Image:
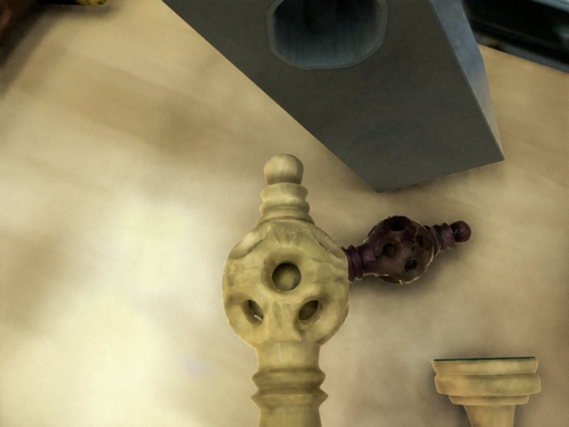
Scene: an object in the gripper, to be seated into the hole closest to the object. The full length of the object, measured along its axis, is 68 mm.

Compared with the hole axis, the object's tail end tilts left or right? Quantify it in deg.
Right, 1°
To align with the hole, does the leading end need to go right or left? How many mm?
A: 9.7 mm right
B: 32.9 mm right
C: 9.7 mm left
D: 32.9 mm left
A
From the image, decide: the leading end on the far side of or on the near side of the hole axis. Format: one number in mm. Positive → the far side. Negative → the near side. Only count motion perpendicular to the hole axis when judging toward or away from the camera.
+1.7
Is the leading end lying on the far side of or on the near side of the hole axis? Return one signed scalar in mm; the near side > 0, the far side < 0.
-1.7
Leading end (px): (283, 156)
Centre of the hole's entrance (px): (326, 29)
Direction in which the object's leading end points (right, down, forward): [-0.03, -0.92, 0.39]
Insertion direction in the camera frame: [-0.02, -0.92, 0.39]
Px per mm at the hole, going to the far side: 3.5
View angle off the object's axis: 61°
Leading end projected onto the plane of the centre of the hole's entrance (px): (281, 38)
